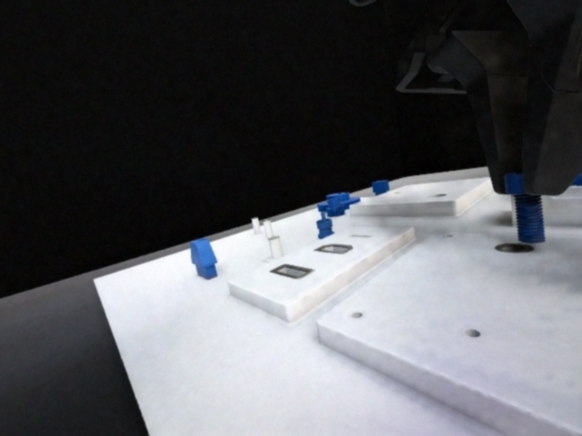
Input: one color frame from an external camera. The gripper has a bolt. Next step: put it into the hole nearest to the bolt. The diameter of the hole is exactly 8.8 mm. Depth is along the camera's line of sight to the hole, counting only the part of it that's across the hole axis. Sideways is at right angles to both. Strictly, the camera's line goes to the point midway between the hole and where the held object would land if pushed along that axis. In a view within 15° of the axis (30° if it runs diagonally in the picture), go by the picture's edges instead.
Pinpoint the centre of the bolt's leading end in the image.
(531, 240)
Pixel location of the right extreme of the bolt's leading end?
(545, 240)
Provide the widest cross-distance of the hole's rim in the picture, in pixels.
27
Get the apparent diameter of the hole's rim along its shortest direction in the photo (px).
7
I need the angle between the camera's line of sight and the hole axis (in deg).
71
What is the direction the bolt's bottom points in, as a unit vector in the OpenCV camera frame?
[0.18, 0.98, 0.10]
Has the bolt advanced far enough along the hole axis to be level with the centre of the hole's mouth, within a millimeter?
No
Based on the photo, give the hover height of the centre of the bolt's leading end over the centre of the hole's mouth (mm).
3.9
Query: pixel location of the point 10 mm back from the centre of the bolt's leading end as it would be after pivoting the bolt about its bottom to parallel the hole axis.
(530, 217)
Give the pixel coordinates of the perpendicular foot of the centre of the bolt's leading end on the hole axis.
(513, 239)
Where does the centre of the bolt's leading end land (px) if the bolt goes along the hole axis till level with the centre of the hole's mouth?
(531, 249)
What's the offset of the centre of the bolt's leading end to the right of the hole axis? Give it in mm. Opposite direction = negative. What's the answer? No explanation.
+5.5
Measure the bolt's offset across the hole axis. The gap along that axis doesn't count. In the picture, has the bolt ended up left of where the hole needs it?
No
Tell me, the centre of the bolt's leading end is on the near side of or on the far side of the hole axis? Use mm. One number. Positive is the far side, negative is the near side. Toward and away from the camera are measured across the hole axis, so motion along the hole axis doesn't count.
-1.4
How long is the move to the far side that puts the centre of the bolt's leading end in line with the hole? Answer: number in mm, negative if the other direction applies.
+1.4
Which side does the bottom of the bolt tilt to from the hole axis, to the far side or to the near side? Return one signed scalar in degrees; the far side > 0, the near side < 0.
-2
